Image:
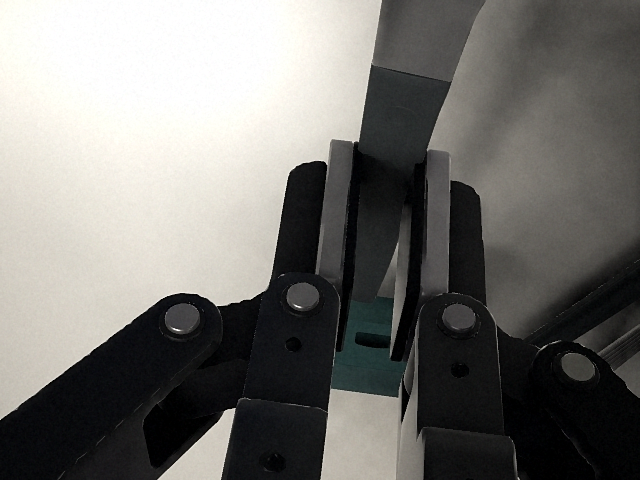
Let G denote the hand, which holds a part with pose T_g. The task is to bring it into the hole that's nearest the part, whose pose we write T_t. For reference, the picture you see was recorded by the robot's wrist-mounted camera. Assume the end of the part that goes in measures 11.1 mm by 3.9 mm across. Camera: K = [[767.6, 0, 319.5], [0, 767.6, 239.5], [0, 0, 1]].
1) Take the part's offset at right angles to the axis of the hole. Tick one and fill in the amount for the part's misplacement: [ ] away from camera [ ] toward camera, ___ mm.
Away from camera, 5.4 mm

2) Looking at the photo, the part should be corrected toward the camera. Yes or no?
Yes

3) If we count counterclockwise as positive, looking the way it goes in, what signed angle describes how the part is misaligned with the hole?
-6.1°

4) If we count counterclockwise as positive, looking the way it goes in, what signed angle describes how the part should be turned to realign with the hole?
6.1°

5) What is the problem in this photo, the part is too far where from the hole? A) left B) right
A
